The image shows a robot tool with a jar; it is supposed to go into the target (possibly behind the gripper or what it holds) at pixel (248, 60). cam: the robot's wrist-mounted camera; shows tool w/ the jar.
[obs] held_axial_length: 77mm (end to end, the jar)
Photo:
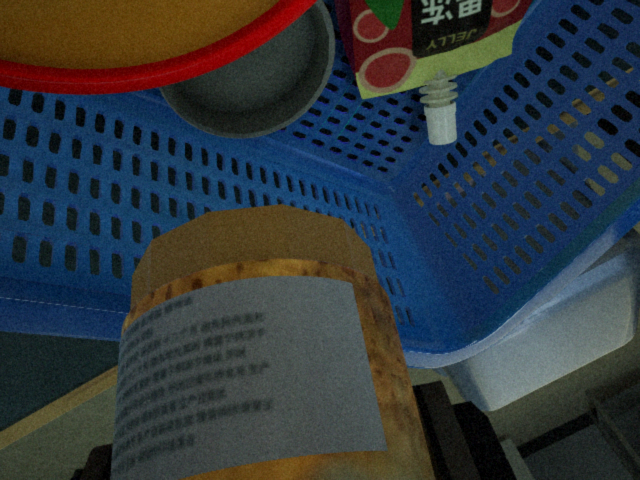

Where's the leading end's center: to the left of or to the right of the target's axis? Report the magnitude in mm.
Left, 21.8 mm
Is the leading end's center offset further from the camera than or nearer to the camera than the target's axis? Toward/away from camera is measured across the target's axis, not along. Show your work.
Leading end at [256, 277], target at [248, 60]
Gap along the axis ≈ 92.6 mm
Pushed straight in, it lands at [203, 102]
Its miss has a component of 24.7 px further from the camera
Scale that way ≈ 2.41 px/mm
Offset = 24.7 / 2.41 = 10.2 mm
Answer: Further
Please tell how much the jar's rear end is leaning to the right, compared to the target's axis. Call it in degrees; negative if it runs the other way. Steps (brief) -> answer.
Leading end at [256, 277]
30 mm back along its center line: [266, 385]
If it were straight, that would be at [285, 371]
The difference has a component of 23.5 px to the left
At about 4.28 px/mm, that's 23.5 / 4.28 = 5.5 mm
Its rear end leans asin(5.5 / 30) = 11° that way, so its leading end points to the right
Answer: -11
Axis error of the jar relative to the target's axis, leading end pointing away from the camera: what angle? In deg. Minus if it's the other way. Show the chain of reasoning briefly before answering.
If it were straight, the jar would be seen about 50° from end-on
It's seen about 59° from end-on
Its rear end leans 59 - 50 = 9° further from the camera, so its leading end points nearer to the camera
Answer: -9
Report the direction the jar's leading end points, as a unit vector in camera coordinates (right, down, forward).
[-0.15, -0.82, 0.55]
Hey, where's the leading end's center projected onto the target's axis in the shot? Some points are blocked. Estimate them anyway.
[324, 224]
